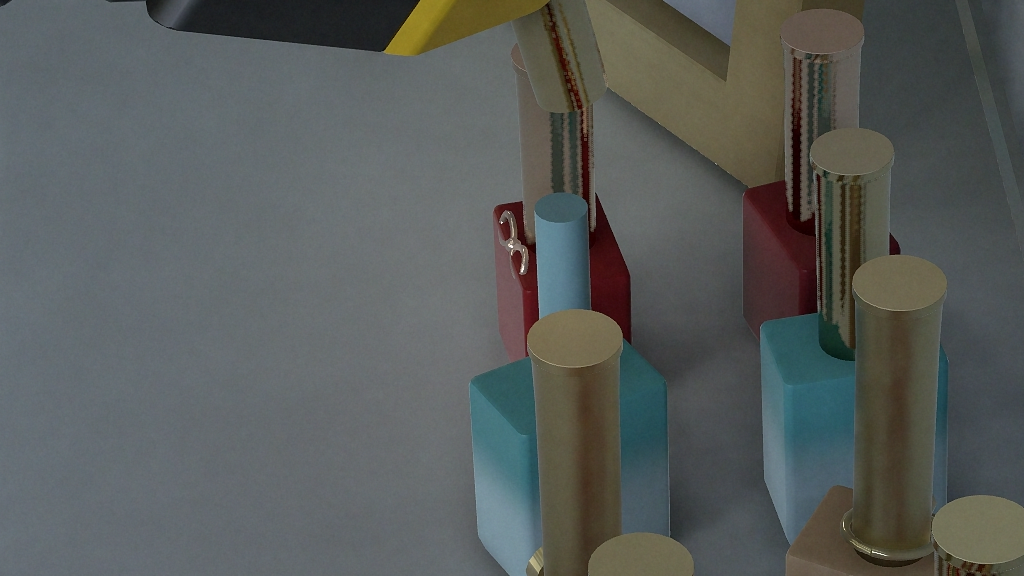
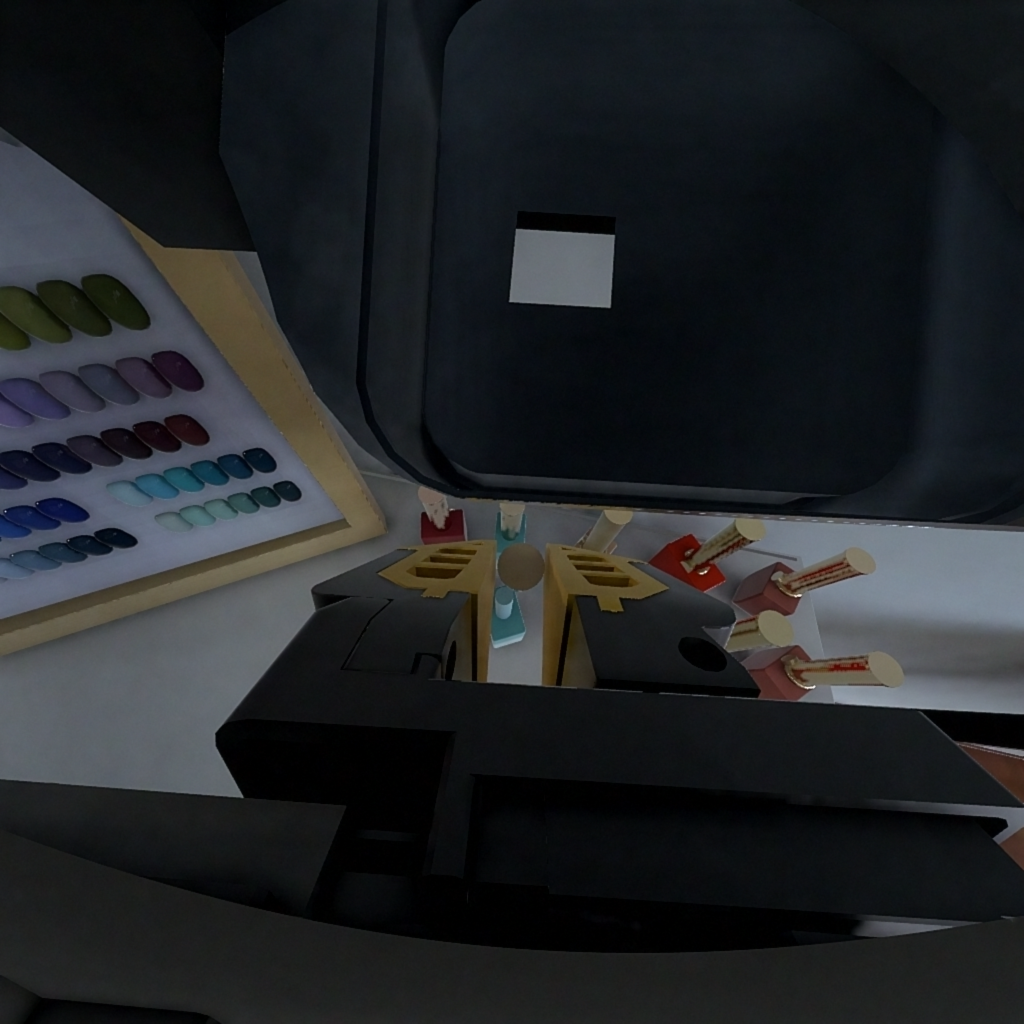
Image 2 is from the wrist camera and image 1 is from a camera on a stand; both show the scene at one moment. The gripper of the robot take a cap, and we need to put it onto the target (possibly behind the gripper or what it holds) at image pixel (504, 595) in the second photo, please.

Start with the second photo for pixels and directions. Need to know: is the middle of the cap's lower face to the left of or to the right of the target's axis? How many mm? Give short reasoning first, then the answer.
Bottom at [517, 577], target at [504, 595]
Gap along the axis ≈ 27.2 mm
Pushed straight on, it lands at [514, 593]
Its miss has a component of 10.4 px to the right
Scale that way ≈ 1.96 px/mm
Offset = 10.4 / 1.96 = 5.3 mm
Final answer: Right, 5.3 mm
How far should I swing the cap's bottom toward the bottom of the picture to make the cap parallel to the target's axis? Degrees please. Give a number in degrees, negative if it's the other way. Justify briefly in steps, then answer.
Bottom at [517, 577]
30 mm back along its center line: [519, 570]
If it were straight, that would be at [522, 552]
The difference has a component of 17.6 px toward the bottom of the picture
At about 2.68 px/mm, that's 17.6 / 2.68 = 6.6 mm
Its back end leans asin(6.6 / 30) = 13° that way, so its bottom points toward the top of the picture
Final answer: +13
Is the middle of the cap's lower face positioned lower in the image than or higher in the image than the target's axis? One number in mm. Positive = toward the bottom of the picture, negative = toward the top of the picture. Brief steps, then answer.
Bottom at [517, 577], target at [504, 595]
Gap along the axis ≈ 27.2 mm
Pushed straight on, it lands at [514, 593]
Its miss has a component of 2.9 px toward the top of the picture
Scale that way ≈ 1.96 px/mm
Offset = 2.9 / 1.96 = 1.5 mm
Final answer: -1.5
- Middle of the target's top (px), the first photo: [561, 207]
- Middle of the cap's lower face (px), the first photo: [572, 90]
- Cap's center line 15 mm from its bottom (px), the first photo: [549, 17]
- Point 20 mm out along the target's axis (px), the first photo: [557, 111]
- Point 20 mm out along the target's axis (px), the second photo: [505, 585]
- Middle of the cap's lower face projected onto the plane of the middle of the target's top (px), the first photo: [576, 222]
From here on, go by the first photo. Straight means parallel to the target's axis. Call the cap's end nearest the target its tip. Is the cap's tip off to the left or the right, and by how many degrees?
The right, 13°
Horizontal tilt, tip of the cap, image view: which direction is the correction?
Left
